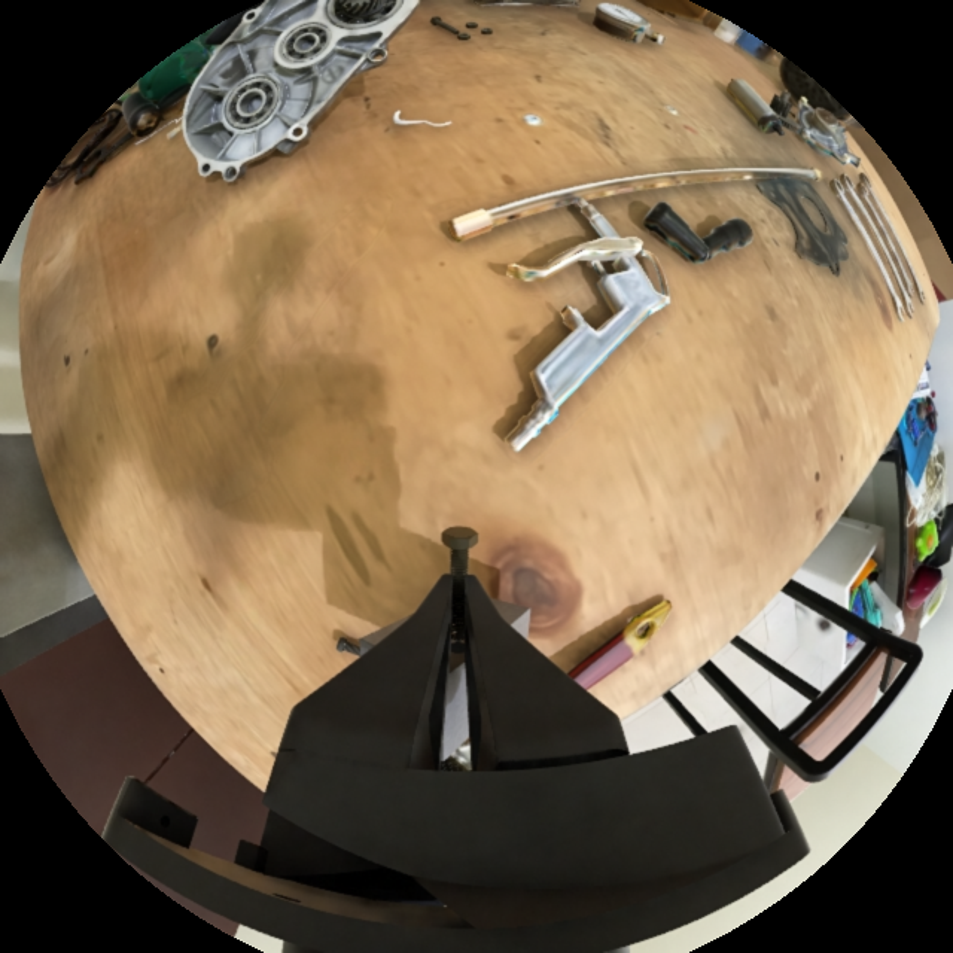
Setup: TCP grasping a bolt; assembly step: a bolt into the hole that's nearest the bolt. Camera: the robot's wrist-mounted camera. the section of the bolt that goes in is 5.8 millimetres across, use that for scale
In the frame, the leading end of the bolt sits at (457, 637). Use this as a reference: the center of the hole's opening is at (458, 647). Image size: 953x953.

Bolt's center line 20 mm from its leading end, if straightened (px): (459, 586)

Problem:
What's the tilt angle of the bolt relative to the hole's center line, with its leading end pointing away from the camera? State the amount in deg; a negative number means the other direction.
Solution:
9
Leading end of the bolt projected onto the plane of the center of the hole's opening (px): (457, 645)
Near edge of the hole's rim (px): (458, 653)

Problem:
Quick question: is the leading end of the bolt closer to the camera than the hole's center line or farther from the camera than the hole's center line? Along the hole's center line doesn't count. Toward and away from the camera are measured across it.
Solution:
Farther
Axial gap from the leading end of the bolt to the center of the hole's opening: 3.5 mm
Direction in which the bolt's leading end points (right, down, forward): [-0.04, 0.97, 0.22]
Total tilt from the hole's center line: 9°
